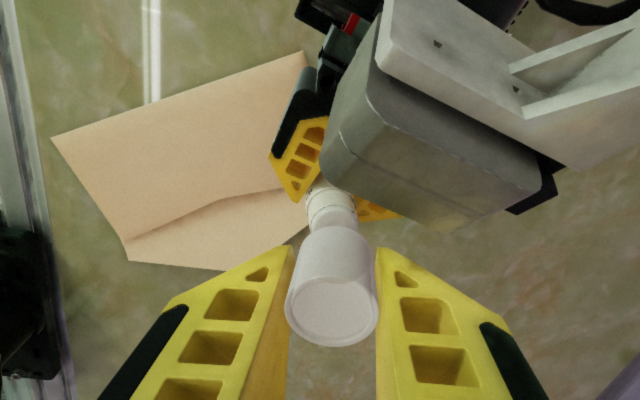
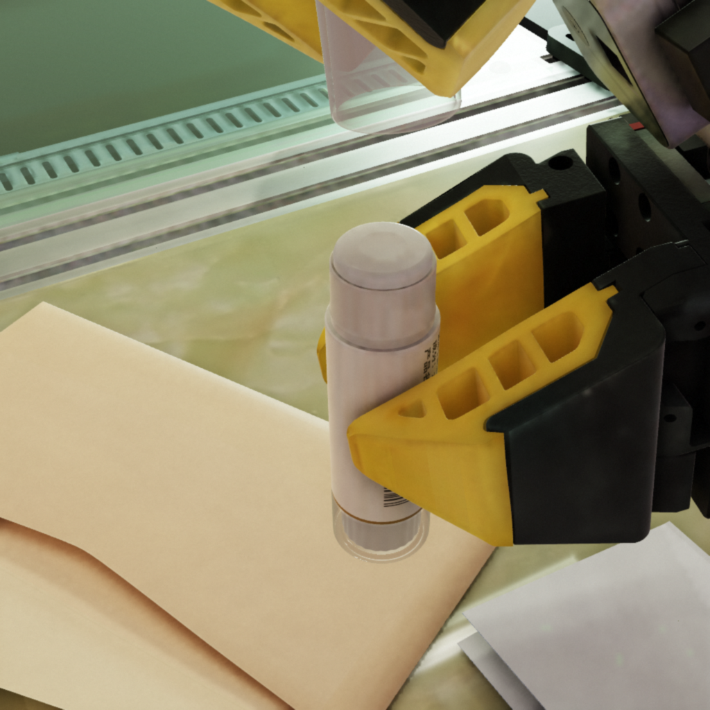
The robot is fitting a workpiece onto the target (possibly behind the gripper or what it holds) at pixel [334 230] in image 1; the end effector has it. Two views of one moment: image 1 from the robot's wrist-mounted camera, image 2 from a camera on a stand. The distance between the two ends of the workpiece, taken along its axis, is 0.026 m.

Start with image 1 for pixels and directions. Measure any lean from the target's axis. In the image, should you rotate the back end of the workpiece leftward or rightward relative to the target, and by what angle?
Rightward, 8°
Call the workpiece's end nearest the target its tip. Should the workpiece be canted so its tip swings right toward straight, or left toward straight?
Left
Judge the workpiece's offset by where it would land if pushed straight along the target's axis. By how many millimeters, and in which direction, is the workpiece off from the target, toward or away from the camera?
6.2 mm toward the camera
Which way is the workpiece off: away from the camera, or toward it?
toward
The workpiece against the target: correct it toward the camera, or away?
away
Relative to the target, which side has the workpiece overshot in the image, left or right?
Left
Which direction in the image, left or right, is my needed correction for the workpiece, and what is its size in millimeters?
Right, 1.3 mm
